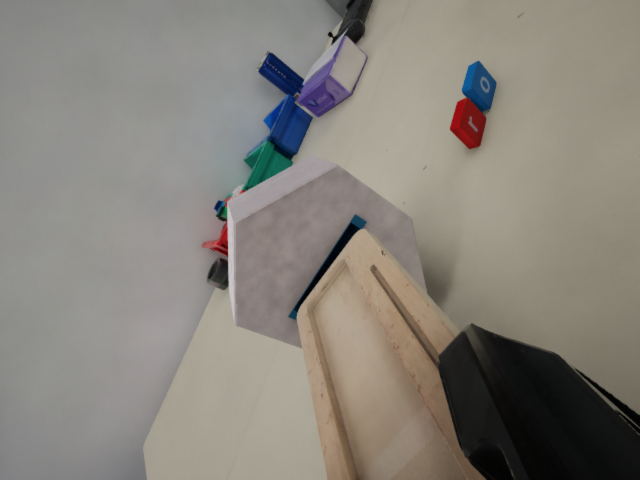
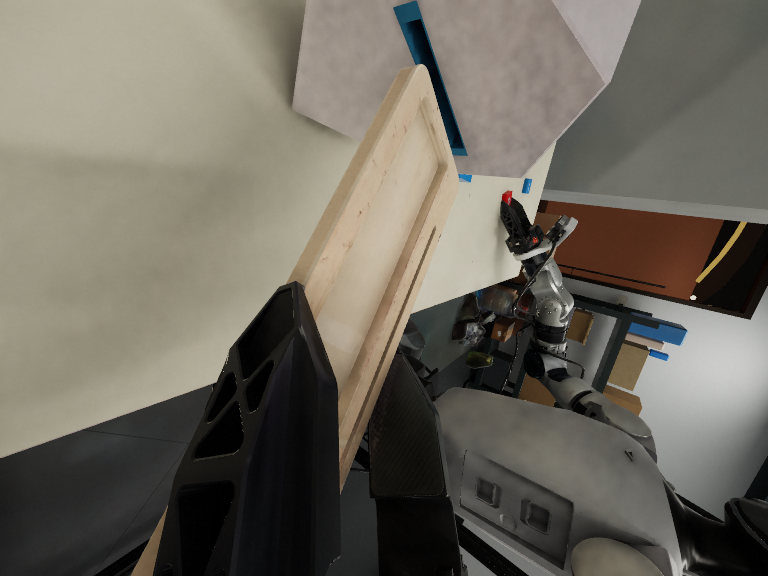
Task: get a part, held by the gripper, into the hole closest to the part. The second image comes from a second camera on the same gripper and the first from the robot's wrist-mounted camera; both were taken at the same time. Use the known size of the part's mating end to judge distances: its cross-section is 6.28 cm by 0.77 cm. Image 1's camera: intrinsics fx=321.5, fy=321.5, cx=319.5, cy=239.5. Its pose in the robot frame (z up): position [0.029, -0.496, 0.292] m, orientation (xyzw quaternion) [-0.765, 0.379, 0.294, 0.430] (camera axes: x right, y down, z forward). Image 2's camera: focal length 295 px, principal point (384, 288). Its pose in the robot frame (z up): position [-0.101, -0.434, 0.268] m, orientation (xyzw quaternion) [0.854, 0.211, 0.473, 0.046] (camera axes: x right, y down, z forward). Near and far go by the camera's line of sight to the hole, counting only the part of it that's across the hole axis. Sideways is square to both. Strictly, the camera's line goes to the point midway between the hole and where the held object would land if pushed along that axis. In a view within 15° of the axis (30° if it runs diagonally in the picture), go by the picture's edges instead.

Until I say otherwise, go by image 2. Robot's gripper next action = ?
Swing the part's rear end 9 deg away from the viewer, pivoting on its leading end. Shift the part 6 mm to the left and 1 mm away from the viewer. Then guide it straight in.

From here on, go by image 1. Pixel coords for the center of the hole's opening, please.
(327, 269)

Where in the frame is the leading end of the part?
(332, 273)

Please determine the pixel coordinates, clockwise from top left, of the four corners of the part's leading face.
(358, 228), (369, 235), (308, 314), (297, 309)

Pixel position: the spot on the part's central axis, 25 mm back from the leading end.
(343, 298)

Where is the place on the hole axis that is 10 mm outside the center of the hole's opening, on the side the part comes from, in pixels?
(333, 277)

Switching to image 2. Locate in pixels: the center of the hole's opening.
(438, 97)

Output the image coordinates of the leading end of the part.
(438, 132)

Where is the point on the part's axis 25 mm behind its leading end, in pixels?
(418, 177)

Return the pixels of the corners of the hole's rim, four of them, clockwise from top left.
(401, 23), (420, 18), (464, 148), (449, 148)

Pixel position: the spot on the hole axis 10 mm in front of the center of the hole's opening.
(429, 116)

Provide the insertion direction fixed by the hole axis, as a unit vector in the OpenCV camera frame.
[0.40, -0.91, 0.12]

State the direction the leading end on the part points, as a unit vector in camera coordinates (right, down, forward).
[0.38, -0.88, 0.27]

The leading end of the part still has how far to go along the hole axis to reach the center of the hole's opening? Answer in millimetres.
16 mm

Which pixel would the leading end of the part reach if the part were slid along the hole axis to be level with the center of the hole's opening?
(451, 102)

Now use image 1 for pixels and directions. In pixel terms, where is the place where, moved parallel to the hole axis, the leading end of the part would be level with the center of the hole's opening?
(322, 262)
